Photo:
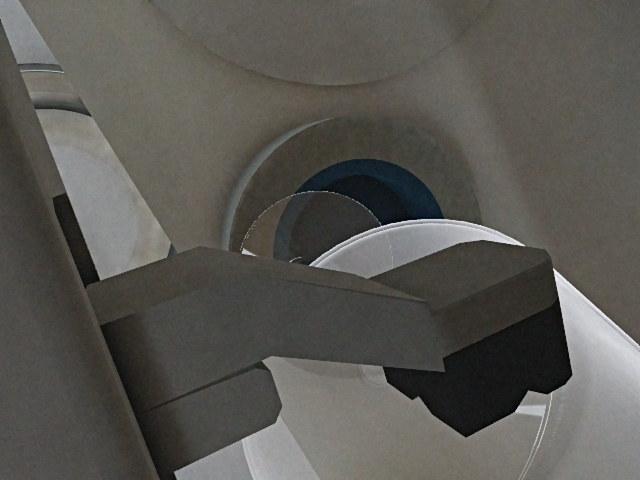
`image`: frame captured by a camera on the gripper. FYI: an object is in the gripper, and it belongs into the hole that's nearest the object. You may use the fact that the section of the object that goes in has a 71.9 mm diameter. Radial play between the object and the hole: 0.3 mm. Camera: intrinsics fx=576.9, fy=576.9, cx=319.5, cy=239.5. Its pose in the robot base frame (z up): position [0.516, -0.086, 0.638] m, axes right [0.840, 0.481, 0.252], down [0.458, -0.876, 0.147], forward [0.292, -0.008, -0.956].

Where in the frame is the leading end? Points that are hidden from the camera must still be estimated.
[316, 269]
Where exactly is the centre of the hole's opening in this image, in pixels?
[363, 251]
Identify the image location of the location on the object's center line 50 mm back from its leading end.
[339, 297]
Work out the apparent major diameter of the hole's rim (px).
153 px
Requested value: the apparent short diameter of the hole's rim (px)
143 px
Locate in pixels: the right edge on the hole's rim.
[434, 248]
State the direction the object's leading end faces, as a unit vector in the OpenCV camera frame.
[-0.18, -0.16, 0.97]
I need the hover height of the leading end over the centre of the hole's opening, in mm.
3.7 mm
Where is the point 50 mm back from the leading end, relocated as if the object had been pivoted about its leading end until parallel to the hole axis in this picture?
[349, 295]
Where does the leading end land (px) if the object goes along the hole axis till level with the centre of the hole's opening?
[314, 267]
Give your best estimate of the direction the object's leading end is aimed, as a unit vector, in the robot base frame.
[0.06, 0.05, -1.00]
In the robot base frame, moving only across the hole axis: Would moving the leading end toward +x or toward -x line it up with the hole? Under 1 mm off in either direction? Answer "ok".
+x
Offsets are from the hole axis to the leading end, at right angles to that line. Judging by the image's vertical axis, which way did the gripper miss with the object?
Down
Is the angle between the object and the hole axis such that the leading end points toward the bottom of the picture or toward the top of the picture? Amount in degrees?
Up, 1°
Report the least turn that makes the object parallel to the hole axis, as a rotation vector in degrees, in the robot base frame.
[-3, 3, 0]
